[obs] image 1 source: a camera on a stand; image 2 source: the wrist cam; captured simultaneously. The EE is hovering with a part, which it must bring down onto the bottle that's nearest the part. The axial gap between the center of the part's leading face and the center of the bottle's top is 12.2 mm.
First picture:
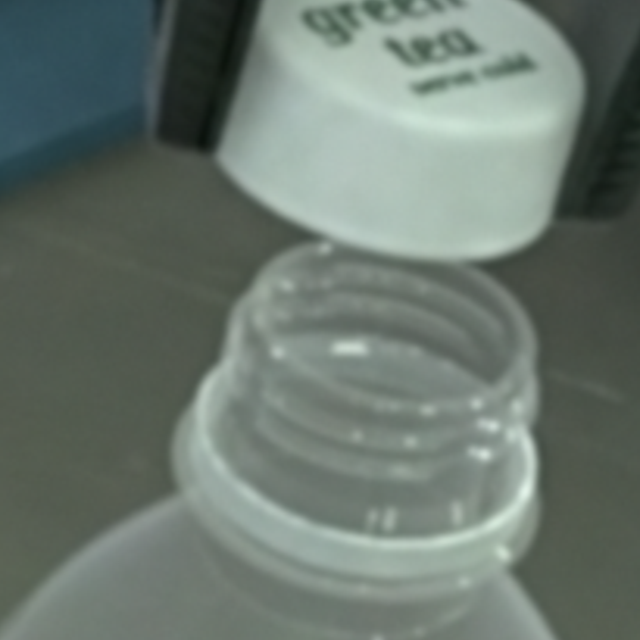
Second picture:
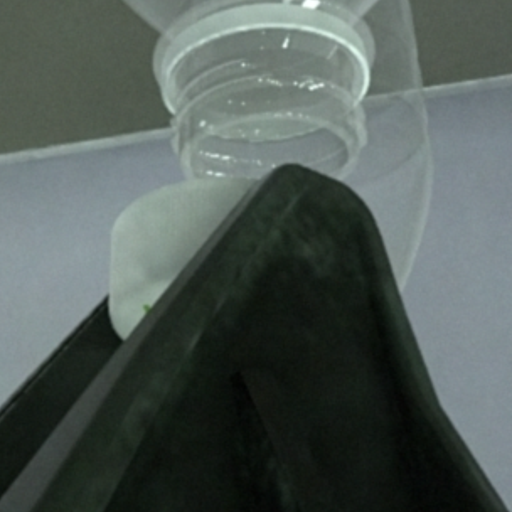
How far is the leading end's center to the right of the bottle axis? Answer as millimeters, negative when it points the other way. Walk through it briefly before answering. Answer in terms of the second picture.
Leading end at (225, 241), bottle at (268, 161)
Gap along the axis ≈ 12.2 mm
Pushed straight on, it lands at (222, 162)
Its miss has a component of 45.4 px to the left
Scale that way ≈ 7.23 px/mm
Offset = 45.4 / 7.23 = 6.3 mm
Final answer: -6.3
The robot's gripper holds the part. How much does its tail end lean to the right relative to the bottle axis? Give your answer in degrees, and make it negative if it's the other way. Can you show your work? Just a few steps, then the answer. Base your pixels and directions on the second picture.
Leading end at (225, 241)
10 mm back along its center line: (226, 308)
If it were straight, that would be at (227, 312)
The difference has a component of 0.8 px to the left
At about 7.87 px/mm, that's 0.8 / 7.87 = 0.1 mm
Its tail end leans asin(0.1 / 10) = 1° that way, so its leading end points to the right
Final answer: -1
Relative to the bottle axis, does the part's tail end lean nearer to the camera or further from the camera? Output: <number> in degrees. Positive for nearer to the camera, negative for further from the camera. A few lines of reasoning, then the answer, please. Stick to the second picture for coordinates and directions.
Leading end at (225, 241)
10 mm back along its center line: (226, 308)
If it were straight, that would be at (227, 312)
The difference has a component of 3.2 px nearer to the camera
At about 2.84 px/mm, that's 3.2 / 2.84 = 1.1 mm
Its tail end leans asin(1.1 / 10) = 6° that way, so its leading end points further from the camera
Final answer: 6
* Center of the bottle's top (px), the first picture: (393, 321)
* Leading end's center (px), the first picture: (376, 162)
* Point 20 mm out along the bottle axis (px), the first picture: (440, 126)
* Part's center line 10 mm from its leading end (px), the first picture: (408, 59)
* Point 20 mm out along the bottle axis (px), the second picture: (276, 296)
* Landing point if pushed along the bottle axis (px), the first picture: (349, 280)
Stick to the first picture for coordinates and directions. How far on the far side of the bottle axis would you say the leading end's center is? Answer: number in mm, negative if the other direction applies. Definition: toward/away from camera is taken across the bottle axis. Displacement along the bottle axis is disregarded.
4.4
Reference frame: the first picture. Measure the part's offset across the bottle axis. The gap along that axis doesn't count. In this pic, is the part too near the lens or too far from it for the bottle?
Too far
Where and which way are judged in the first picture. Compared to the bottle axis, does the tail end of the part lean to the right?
Yes
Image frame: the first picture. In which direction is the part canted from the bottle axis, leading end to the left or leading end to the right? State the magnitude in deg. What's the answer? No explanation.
Left, 4 degrees
